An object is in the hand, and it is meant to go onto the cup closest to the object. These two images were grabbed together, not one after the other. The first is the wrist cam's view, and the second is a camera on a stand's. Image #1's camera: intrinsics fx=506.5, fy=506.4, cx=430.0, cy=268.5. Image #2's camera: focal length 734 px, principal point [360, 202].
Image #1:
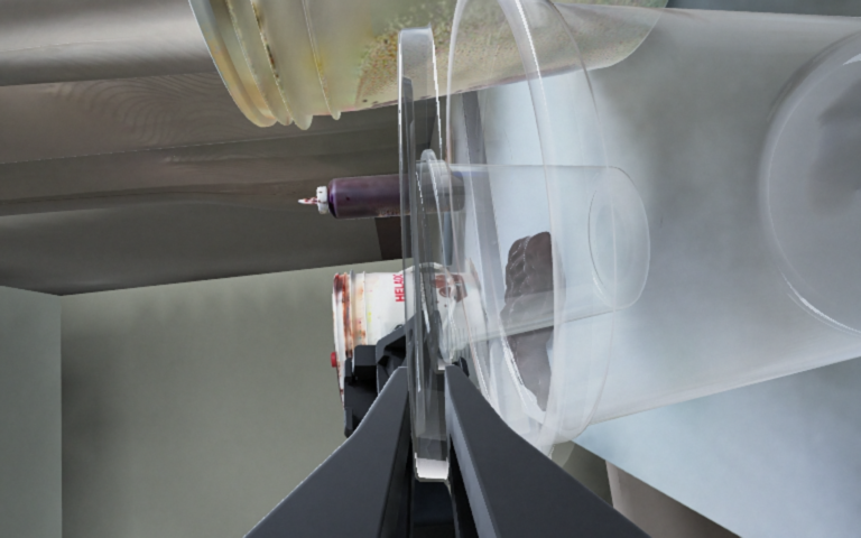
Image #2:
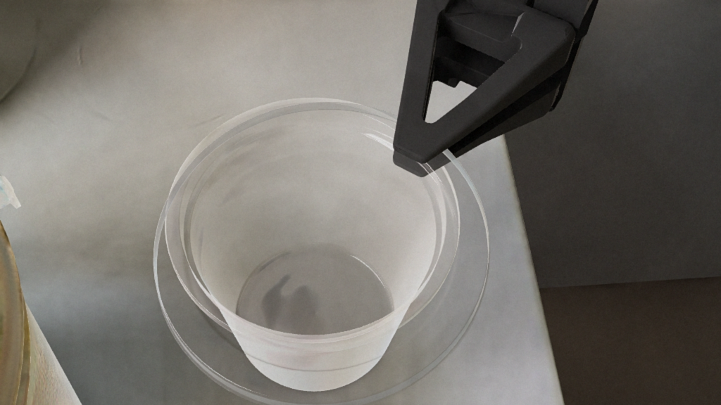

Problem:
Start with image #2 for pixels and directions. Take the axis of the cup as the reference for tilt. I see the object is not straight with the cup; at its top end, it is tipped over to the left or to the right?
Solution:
It is tipped to the left.

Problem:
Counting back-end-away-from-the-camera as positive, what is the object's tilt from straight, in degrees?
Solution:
-3 degrees

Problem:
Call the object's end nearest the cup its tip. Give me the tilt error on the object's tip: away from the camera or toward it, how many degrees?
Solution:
Away from the camera, 3°

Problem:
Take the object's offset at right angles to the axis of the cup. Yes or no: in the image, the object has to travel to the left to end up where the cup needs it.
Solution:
Yes

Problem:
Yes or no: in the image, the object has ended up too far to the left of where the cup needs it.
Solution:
No

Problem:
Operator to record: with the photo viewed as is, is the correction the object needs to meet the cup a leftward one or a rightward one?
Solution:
Leftward

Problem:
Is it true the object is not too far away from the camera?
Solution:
Yes

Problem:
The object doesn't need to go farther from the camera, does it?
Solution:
Yes, it does.
